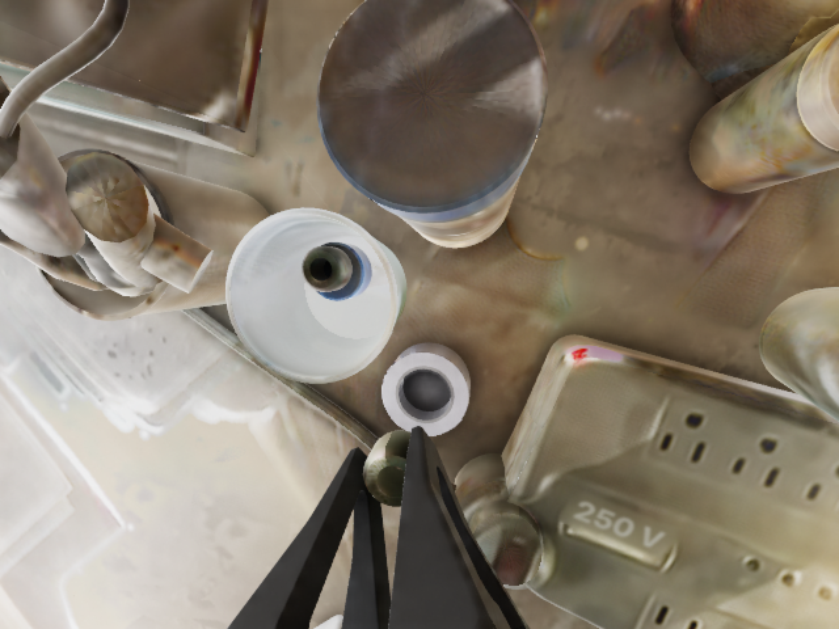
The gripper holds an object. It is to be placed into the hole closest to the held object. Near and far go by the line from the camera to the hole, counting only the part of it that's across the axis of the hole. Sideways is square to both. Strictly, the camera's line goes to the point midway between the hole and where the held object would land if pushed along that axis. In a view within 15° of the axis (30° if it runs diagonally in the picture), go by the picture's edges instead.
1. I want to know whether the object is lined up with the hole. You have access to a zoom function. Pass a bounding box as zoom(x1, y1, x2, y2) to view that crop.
zoom(300, 320, 500, 520)
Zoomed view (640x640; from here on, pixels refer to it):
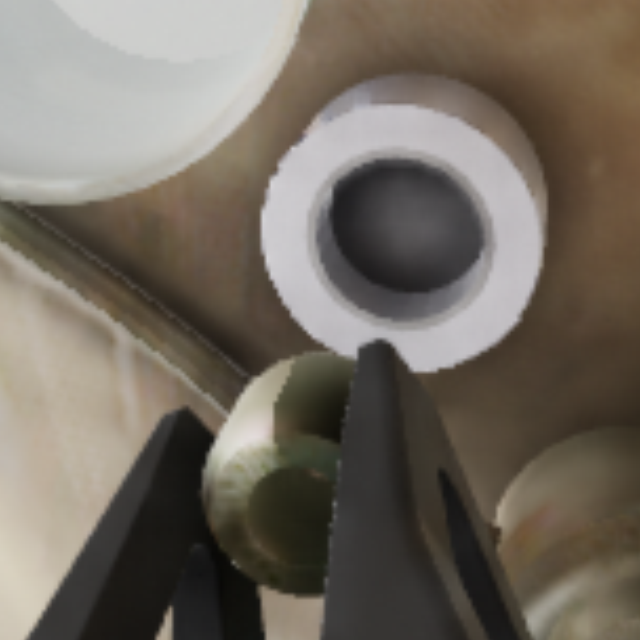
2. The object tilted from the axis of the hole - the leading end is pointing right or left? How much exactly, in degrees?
left, 1°
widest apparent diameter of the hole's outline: 173 px
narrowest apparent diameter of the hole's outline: 161 px
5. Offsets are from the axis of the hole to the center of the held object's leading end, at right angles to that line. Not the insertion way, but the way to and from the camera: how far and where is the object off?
15.7 mm too far from the camera
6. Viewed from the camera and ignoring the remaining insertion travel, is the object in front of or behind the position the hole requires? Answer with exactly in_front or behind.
behind
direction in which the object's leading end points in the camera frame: [0.14, -0.15, 0.98]
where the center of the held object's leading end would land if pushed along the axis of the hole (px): [367, 334]
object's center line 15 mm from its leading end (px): [303, 505]
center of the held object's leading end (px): [328, 435]
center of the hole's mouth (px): [399, 240]
